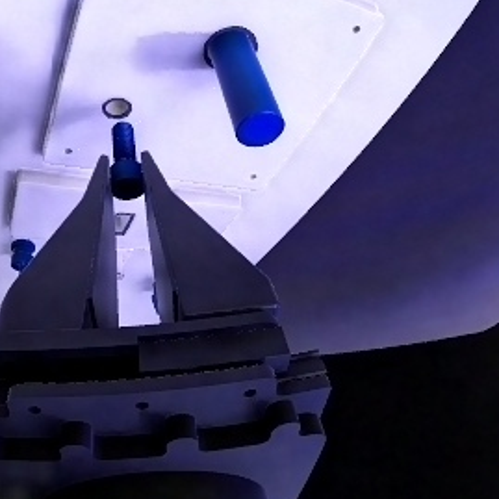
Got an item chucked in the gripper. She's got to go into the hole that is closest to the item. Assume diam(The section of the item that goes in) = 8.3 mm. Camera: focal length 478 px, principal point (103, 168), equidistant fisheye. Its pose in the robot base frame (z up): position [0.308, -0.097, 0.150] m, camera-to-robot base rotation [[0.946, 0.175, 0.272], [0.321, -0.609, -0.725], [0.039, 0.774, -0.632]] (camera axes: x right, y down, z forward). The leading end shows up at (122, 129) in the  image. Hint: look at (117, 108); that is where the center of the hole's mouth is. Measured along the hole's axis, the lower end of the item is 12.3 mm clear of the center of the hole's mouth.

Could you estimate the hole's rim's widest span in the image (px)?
23
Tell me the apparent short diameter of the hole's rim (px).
16
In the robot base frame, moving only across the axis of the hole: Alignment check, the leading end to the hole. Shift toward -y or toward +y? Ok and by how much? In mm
2 mm -y
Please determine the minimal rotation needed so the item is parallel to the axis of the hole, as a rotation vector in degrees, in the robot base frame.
[1, 0, 0]
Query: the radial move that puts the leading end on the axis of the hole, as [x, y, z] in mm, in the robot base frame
[-0.8, -1.5, 0.0]
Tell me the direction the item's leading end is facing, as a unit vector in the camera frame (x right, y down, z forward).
[-0.05, -0.77, 0.64]
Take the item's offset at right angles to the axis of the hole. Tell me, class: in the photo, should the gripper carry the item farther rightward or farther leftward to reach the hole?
It should carry it farther leftward.
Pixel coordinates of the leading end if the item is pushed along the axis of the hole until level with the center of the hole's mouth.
(120, 106)
